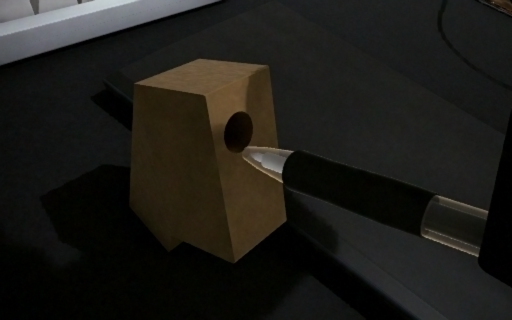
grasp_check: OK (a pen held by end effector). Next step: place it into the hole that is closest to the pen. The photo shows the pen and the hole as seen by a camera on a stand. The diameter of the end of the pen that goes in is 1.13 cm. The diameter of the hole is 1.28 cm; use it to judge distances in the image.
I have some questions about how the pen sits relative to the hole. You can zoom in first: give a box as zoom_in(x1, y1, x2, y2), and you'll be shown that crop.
zoom_in(140, 50, 370, 280)
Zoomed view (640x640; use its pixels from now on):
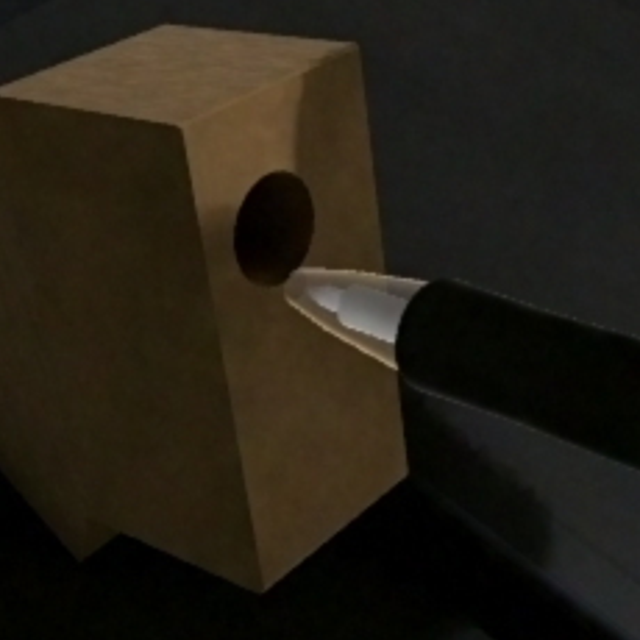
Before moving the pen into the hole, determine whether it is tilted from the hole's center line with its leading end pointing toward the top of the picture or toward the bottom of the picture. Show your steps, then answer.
Leading end at (295, 285)
30 mm back along its center line: (541, 369)
If it were straight, that would be at (541, 347)
The difference has a component of 21.5 px toward the bottom of the picture
At about 10.93 px/mm, that's 21.5 / 10.93 = 2.0 mm
Its tail end leans asin(2.0 / 30) = 4° that way, so its leading end points toward the top of the picture
Answer: Up
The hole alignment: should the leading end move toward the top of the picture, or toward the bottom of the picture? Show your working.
Leading end at (295, 285), hole at (275, 229)
Gap along the axis ≈ 6.0 mm
Pushed straight in, it lands at (253, 275)
Its miss has a component of 49.6 px toward the bottom of the picture
Scale that way ≈ 9.26 px/mm
Offset = 49.6 / 9.26 = 5.4 mm
Answer: Up
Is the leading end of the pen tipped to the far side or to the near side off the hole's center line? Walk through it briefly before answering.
If it were straight, the pen would be seen about 50° from end-on
It's seen about 53° from end-on
Its tail end leans 53 - 50 = 3° to the far side, so its leading end points to the near side
Answer: Near side
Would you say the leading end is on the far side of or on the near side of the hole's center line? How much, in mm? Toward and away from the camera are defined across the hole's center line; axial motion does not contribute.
Near side, 1.8 mm
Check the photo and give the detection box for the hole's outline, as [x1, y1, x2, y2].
[233, 170, 314, 288]
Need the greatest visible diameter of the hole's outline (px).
119 px
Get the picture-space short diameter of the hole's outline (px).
78 px
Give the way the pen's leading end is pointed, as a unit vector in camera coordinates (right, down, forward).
[-0.77, -0.27, 0.58]
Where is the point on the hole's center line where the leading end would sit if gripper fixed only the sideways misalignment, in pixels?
(317, 238)
